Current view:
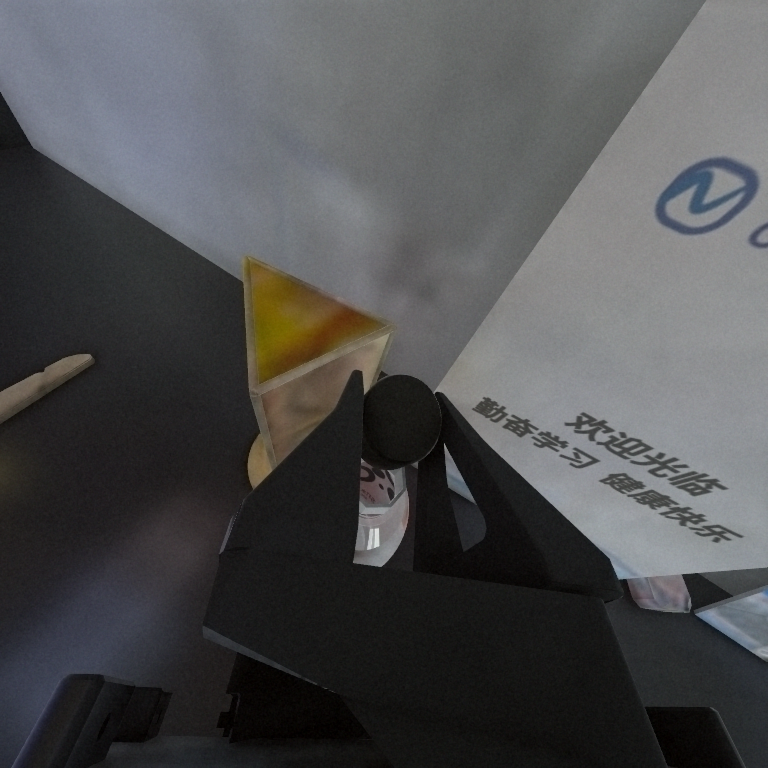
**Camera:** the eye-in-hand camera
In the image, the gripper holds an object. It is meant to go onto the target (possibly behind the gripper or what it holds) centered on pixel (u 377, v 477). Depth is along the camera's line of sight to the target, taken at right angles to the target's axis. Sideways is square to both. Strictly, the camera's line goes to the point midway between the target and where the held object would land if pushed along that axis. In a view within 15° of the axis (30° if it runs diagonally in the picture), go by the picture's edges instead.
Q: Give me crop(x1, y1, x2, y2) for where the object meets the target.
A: crop(310, 360, 510, 560)
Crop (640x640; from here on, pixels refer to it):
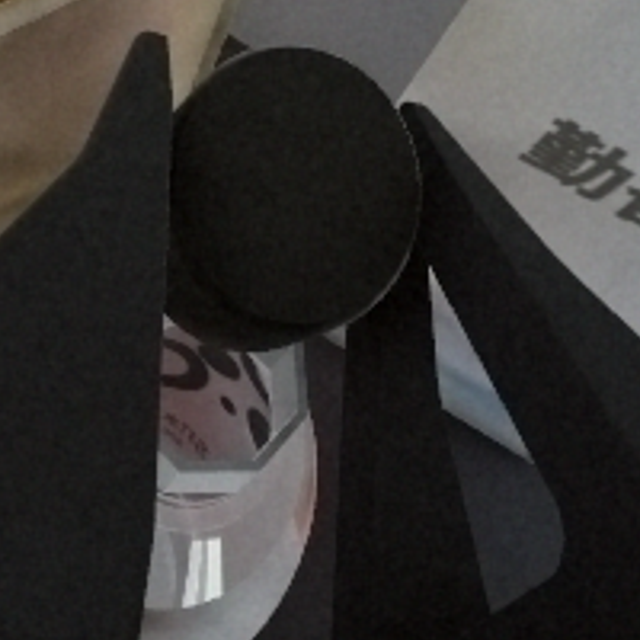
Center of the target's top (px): (215, 374)
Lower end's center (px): (252, 212)
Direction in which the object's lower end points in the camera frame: [-0.30, 0.31, 0.90]
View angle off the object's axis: 22°
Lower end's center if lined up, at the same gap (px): (265, 302)
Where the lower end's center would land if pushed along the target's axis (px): (207, 295)
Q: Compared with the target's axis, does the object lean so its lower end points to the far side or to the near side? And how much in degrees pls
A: Far side, 10°
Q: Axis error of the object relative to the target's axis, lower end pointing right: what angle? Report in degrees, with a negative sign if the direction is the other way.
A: -11
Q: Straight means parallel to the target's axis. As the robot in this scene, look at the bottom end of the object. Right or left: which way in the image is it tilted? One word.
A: left
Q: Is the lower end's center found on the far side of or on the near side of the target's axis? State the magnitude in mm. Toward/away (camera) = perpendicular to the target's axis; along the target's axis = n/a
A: Far side, 9.1 mm
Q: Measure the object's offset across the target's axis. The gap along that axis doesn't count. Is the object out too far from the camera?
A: Yes
